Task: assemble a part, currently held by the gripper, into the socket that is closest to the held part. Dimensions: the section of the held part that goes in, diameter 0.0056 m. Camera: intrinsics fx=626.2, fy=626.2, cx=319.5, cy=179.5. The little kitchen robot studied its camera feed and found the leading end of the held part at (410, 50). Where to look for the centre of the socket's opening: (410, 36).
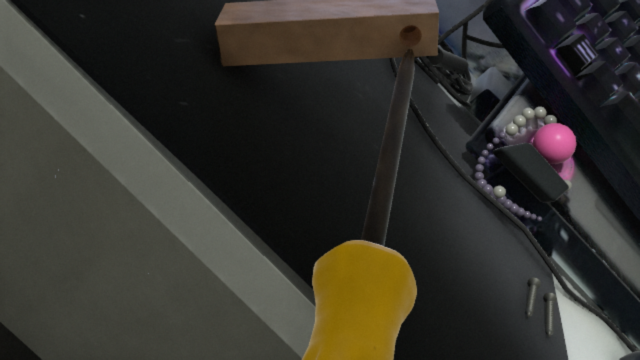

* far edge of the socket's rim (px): (412, 46)
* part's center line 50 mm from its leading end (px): (395, 126)
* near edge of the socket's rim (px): (408, 25)
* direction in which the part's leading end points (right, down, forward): [0.20, -0.64, 0.74]
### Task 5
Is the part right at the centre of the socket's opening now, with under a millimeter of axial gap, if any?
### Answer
yes
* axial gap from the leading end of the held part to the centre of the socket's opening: 0.6 mm
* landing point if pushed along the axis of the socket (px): (410, 49)
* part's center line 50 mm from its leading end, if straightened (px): (421, 113)
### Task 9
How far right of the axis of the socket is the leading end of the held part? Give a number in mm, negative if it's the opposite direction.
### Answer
-0.9
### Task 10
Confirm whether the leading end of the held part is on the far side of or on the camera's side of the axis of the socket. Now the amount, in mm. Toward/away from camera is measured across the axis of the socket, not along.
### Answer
far side, 5.3 mm
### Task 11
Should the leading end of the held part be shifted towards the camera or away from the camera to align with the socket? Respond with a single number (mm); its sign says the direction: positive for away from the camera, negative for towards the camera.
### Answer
-5.3
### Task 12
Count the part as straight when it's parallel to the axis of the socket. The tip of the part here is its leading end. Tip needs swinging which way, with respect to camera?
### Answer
Away from the camera.
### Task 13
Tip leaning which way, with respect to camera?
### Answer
Toward the camera.
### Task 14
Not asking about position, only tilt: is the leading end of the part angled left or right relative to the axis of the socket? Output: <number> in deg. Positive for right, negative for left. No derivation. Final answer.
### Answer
10
